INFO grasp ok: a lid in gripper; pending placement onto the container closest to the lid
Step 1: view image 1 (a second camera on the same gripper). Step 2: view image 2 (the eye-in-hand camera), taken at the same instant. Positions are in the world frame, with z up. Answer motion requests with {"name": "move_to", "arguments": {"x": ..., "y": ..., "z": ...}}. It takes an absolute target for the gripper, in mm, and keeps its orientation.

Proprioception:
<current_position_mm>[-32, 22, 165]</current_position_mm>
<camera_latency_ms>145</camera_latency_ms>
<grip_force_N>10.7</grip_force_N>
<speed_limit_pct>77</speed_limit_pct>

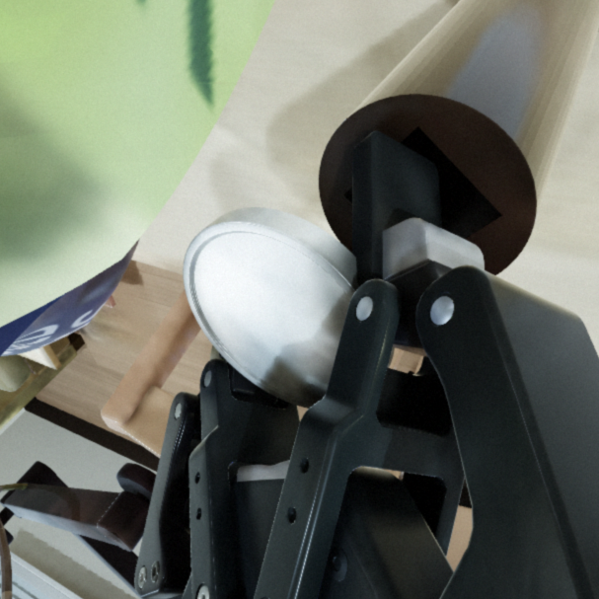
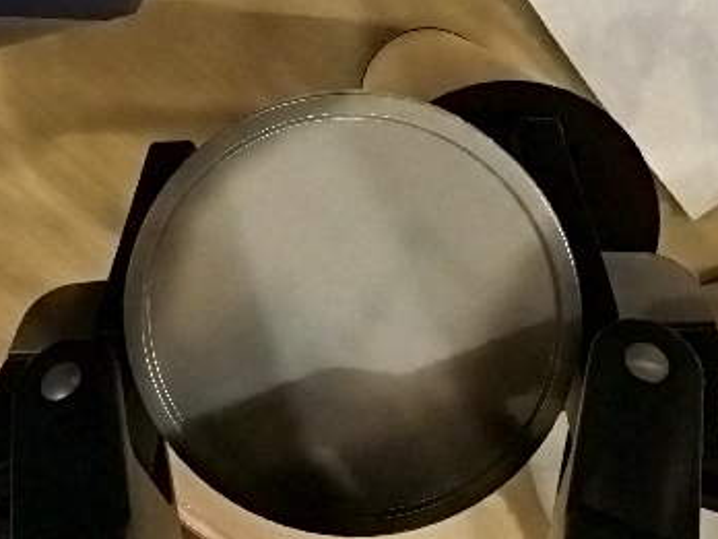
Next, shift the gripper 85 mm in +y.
{"name": "move_to", "arguments": {"x": -32, "y": 107, "z": 165}}
